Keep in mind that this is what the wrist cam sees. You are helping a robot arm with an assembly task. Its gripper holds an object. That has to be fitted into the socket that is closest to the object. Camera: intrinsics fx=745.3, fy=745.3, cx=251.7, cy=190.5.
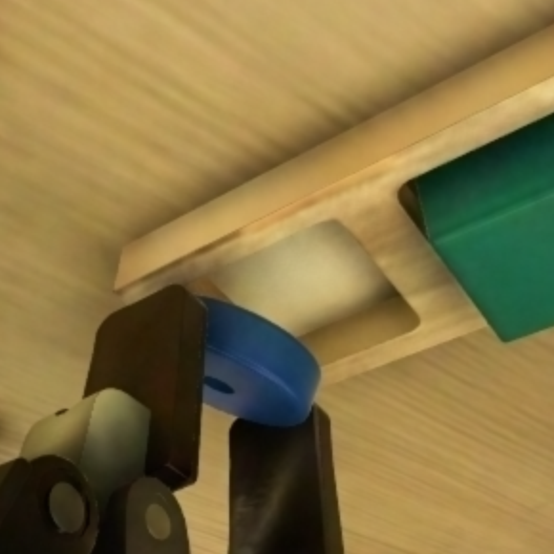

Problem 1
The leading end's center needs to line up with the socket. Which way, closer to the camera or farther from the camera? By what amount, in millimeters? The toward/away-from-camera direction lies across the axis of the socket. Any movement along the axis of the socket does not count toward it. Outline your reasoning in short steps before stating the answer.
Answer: Leading end at [236, 339], socket at [303, 308]
Gap along the axis ≈ 8.9 mm
Pushed straight in, it lands at [238, 306]
Its miss has a component of 2.5 px closer to the camera
Scale that way ≈ 3.05 px/mm
Offset = 2.5 / 3.05 = 0.8 mm
Answer: 0.8 mm farther
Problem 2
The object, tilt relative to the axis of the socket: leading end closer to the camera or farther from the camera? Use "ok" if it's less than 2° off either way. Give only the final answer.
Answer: closer
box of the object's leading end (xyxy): [153, 289, 323, 384]
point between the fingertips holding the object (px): [221, 357]
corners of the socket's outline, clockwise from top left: [174, 290], [335, 215], [427, 326], [277, 383]
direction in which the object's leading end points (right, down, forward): [0.37, -0.78, 0.50]
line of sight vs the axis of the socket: 50°
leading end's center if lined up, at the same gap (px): [304, 342]
